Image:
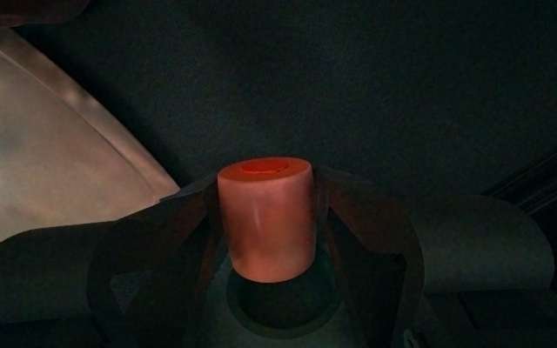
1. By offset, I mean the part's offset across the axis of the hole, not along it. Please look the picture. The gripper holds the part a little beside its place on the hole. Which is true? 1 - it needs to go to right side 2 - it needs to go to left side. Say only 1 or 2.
1

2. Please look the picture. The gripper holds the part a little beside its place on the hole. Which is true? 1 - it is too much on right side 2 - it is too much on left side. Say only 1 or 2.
2

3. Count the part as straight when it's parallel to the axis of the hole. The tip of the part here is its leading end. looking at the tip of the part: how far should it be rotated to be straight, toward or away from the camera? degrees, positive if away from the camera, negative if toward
+10.3°

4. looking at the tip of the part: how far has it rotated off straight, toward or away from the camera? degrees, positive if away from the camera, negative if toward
-10.3°

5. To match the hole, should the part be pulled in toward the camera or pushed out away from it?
Pulled in
